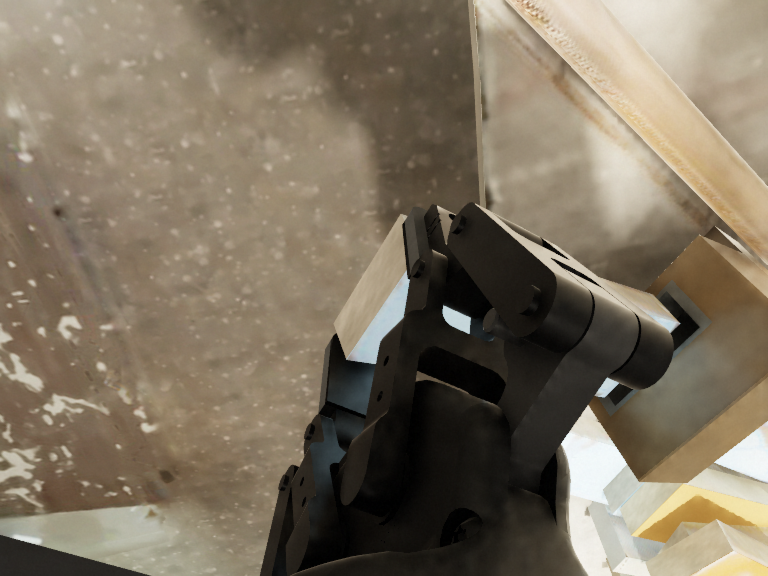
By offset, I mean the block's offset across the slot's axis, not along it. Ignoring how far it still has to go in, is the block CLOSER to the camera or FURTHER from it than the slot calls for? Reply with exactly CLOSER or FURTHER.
FURTHER
